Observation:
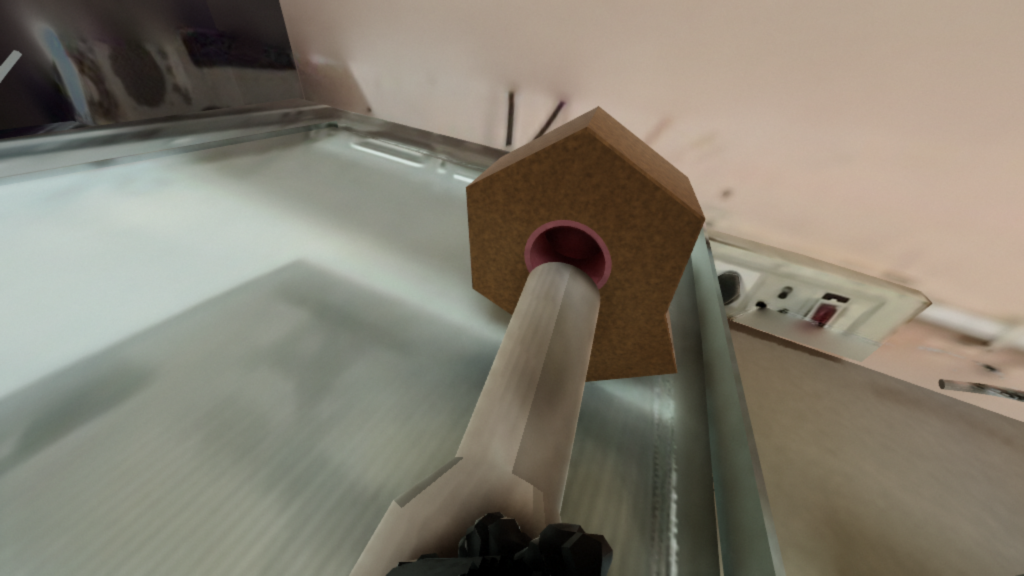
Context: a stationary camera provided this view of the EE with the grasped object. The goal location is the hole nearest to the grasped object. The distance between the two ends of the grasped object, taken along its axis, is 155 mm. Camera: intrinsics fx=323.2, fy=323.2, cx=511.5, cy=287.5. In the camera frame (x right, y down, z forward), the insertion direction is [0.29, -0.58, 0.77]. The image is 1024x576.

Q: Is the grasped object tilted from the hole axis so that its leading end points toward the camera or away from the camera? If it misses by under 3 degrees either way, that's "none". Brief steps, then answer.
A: Leading end at (562, 293)
30 mm back along its center line: (516, 418)
If it were straight, that would be at (528, 415)
The difference has a component of 8.1 px away from the camera
At about 3.67 px/mm, that's 8.1 / 3.67 = 2.2 mm
Its back end leans asin(2.2 / 30) = 4° that way, so its leading end points toward the camera
Answer: Toward
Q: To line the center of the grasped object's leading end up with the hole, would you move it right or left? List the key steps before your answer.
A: Leading end at (562, 293), hole at (567, 261)
Gap along the axis ≈ 15.5 mm
Pushed straight in, it lands at (572, 257)
Its miss has a component of 4.3 px right
Scale that way ≈ 3.98 px/mm
Offset = 4.3 / 3.98 = 1.1 mm
Answer: Left
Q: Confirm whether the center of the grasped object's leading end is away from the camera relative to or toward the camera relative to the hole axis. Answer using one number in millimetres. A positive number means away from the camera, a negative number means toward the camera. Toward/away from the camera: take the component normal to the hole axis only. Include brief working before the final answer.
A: Leading end at (562, 293), hole at (567, 261)
Gap along the axis ≈ 15.5 mm
Pushed straight in, it lands at (572, 257)
Its miss has a component of 5.6 px toward the camera
Scale that way ≈ 3.38 px/mm
Offset = 5.6 / 3.38 = 1.7 mm
Answer: -1.7
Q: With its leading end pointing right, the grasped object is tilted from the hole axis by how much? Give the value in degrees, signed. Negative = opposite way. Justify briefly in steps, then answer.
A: Leading end at (562, 293)
30 mm back along its center line: (516, 418)
If it were straight, that would be at (528, 415)
The difference has a component of 10.5 px left
At about 6.88 px/mm, that's 10.5 / 6.88 = 1.5 mm
Its back end leans asin(1.5 / 30) = 3° that way, so its leading end points right
Answer: 3
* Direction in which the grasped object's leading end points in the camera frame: [0.34, -0.62, 0.71]
